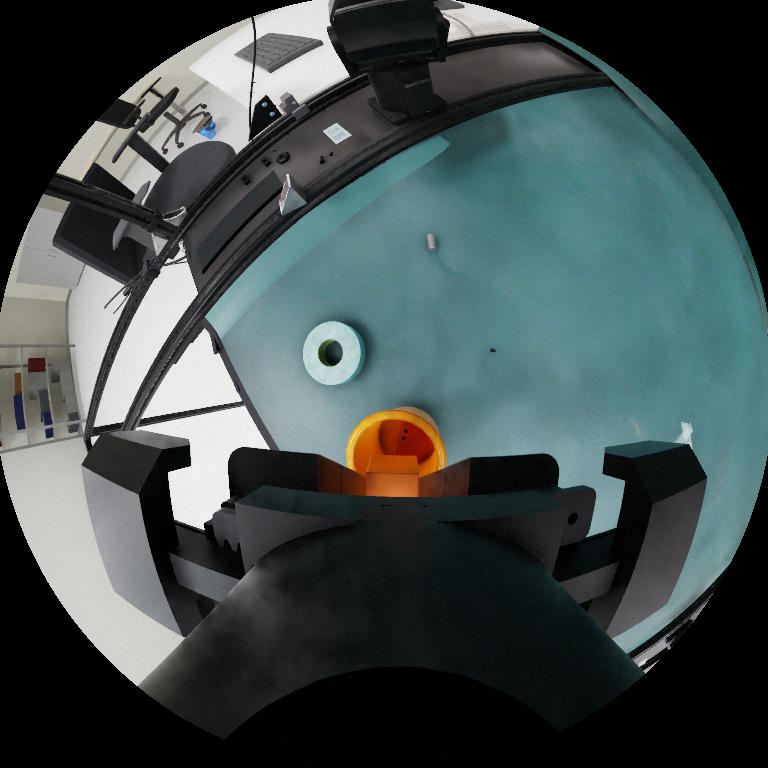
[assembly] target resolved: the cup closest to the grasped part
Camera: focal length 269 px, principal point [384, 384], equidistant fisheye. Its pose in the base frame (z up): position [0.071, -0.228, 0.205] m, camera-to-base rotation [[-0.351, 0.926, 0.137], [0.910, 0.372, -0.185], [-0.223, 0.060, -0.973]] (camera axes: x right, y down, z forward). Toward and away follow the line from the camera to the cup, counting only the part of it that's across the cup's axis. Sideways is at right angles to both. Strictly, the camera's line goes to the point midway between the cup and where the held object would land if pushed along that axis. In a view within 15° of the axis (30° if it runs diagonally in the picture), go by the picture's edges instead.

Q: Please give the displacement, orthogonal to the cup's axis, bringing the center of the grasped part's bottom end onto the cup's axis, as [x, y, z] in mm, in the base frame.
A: [-7.1, -2.9, 0.0]
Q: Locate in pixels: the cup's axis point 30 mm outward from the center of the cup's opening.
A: [382, 482]
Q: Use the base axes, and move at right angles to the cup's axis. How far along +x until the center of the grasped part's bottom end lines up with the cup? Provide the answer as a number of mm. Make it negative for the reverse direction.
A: -7
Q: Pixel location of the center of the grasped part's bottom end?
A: [393, 475]
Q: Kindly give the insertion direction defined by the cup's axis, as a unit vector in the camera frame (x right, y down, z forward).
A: [0.22, -0.06, 0.97]
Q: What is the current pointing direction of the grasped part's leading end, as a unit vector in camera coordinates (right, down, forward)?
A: [0.06, -0.09, 0.99]
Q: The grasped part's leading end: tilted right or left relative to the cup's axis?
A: Left
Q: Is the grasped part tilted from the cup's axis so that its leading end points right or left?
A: Left
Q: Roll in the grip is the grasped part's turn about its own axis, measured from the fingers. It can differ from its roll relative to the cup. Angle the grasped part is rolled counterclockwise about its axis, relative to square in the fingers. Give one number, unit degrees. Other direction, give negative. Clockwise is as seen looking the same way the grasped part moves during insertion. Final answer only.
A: +1
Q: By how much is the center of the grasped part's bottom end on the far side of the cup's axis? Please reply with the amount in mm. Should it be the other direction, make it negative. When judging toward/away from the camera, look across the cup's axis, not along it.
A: +7
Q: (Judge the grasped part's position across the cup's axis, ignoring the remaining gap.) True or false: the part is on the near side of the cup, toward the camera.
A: False
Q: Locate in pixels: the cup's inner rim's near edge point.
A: [413, 423]
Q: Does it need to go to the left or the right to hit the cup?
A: left
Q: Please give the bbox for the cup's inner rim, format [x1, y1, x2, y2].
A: [352, 418, 438, 500]
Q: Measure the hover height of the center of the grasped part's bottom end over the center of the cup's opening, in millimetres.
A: 2 mm
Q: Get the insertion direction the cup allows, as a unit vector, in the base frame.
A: [0.00, 0.00, -1.00]
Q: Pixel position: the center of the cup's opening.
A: [394, 461]
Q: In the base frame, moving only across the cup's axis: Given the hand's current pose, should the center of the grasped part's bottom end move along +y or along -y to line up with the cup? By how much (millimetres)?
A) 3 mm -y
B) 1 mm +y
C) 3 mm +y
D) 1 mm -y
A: A
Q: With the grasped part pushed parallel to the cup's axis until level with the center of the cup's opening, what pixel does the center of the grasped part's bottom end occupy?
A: [394, 473]
